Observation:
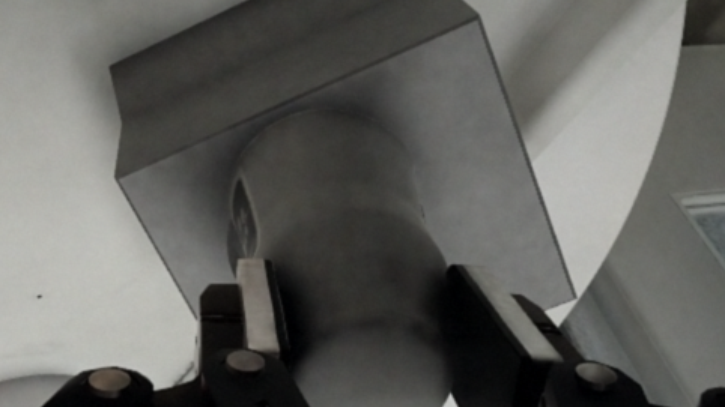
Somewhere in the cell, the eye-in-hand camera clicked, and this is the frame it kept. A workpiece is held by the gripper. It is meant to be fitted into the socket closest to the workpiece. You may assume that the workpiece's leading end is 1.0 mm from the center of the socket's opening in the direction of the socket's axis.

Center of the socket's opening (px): [326, 241]
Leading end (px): [322, 194]
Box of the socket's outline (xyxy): [227, 151, 425, 323]
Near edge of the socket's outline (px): [298, 156]
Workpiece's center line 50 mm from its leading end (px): [354, 318]
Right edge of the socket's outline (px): [423, 212]
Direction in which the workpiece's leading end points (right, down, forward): [0.02, -0.45, 0.89]
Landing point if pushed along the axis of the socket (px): [321, 193]
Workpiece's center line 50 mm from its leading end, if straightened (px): [361, 313]
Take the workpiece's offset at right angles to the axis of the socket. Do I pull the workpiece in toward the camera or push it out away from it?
Push it out away from the camera, 13 mm.
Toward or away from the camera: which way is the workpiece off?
Toward the camera
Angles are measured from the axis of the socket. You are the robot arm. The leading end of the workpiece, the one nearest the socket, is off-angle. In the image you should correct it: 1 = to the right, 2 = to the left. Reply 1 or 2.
2
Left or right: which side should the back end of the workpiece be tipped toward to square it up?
Right
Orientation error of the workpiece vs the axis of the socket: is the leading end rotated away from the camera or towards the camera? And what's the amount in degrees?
Towards, 1°
